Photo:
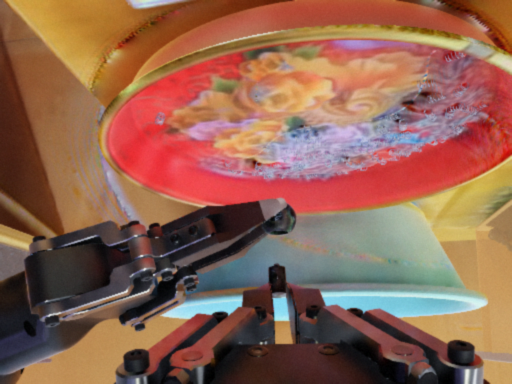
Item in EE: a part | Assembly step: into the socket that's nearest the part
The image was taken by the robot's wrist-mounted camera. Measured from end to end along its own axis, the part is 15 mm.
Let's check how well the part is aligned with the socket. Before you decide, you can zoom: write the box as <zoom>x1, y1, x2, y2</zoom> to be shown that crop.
<zoom>210, 200, 310, 300</zoom>
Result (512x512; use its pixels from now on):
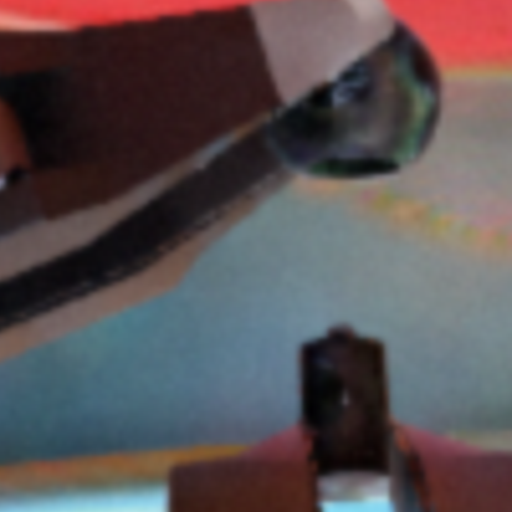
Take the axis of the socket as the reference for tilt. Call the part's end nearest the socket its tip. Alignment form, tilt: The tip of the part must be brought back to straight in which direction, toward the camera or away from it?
The tip must be brought back 11° toward the camera.
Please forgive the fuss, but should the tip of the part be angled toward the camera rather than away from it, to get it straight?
Yes
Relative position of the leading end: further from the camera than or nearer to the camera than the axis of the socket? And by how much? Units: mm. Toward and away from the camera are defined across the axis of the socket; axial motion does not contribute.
0.2 mm nearer
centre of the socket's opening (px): [353, 168]
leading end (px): [341, 328]
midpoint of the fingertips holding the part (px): [345, 438]
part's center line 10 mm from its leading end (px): [346, 431]
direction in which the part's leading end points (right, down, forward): [-0.03, -0.88, 0.48]
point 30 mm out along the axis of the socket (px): [364, 484]
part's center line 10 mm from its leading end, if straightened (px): [344, 435]
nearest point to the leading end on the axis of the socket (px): [358, 328]
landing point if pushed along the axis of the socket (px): [335, 168]
